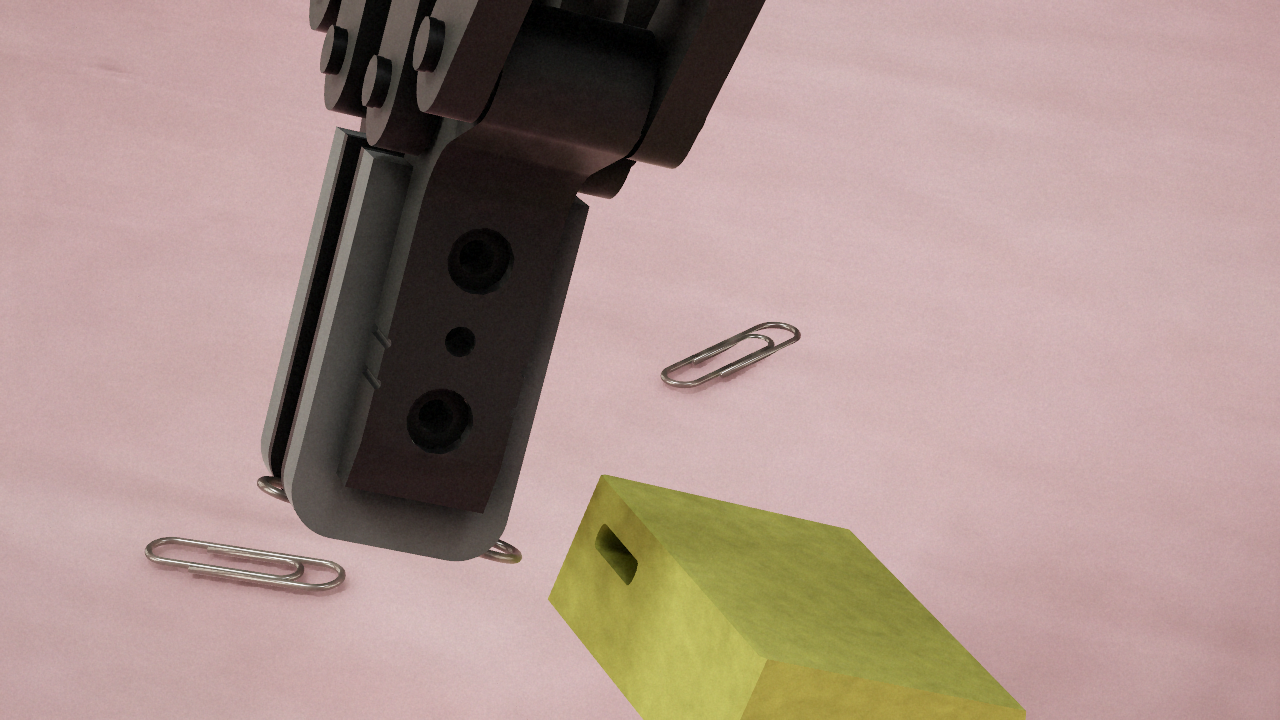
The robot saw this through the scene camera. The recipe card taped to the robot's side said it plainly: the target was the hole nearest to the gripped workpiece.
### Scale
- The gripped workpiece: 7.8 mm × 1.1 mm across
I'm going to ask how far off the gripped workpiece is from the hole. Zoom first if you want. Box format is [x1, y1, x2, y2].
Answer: [450, 490, 640, 680]
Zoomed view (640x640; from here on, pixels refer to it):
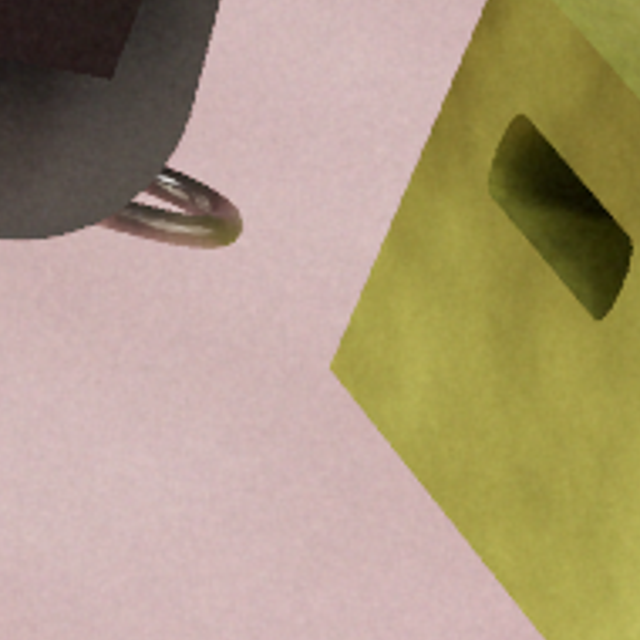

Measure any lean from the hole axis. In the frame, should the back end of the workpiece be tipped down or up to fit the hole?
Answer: down

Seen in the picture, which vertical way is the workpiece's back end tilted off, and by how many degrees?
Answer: Up, 3.4°

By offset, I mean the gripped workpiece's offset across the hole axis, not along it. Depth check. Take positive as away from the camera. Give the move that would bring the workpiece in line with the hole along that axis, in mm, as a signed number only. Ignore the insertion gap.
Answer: -2.8

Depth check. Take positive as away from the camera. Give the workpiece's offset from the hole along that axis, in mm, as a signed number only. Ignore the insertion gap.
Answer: +2.8

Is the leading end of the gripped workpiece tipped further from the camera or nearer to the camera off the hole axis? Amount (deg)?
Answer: nearer, 12.5°

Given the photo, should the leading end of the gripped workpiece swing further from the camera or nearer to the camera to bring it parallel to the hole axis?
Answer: further

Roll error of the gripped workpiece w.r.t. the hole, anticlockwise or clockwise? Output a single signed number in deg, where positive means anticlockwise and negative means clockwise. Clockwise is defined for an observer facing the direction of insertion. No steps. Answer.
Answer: 8.5
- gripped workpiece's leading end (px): [239, 222]
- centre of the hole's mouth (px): [559, 216]
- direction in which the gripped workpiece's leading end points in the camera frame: [0.91, 0.27, 0.30]
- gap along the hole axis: 9.3 mm
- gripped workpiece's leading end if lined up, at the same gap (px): [299, 160]
